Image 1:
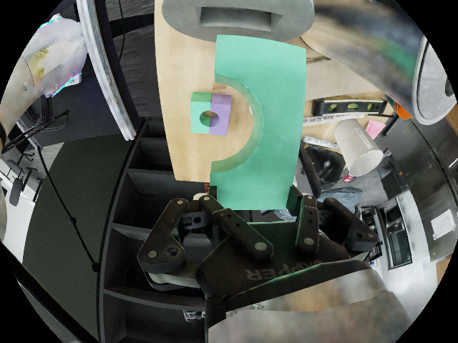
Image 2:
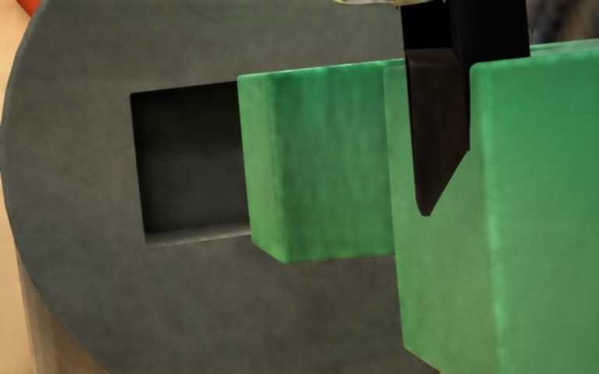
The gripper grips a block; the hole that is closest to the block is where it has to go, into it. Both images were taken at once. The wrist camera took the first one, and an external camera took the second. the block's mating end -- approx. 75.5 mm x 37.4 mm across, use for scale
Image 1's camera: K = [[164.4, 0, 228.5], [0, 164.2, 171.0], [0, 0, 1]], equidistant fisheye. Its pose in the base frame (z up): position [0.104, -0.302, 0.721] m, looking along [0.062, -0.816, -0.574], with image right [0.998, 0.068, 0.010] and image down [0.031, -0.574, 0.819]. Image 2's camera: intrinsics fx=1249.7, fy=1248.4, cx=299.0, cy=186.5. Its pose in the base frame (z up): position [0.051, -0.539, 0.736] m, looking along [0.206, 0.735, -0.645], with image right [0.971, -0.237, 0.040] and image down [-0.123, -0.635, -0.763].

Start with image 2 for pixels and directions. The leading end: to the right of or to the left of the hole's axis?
right

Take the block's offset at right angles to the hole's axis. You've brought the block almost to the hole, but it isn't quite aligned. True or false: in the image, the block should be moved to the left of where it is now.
True

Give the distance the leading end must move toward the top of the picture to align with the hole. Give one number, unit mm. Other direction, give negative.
-4.0

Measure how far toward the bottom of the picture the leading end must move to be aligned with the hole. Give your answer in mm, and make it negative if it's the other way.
4.0

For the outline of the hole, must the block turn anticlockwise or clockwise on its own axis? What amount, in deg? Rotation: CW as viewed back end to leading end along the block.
0°

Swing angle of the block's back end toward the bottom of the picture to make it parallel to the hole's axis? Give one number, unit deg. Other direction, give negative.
1

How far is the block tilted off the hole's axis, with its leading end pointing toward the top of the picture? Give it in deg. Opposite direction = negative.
-1
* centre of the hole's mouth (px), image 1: (237, 18)
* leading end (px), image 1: (259, 46)
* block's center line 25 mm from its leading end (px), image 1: (258, 70)
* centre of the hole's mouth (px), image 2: (290, 151)
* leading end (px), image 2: (405, 141)
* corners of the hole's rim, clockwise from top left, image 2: (127, 91), (430, 58), (443, 208), (145, 248)
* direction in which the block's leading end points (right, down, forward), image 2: [-0.21, -0.08, 0.97]
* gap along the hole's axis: 31.2 mm
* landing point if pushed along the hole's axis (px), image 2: (368, 134)
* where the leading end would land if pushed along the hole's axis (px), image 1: (259, 20)

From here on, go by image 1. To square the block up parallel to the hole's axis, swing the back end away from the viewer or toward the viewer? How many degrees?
1° away
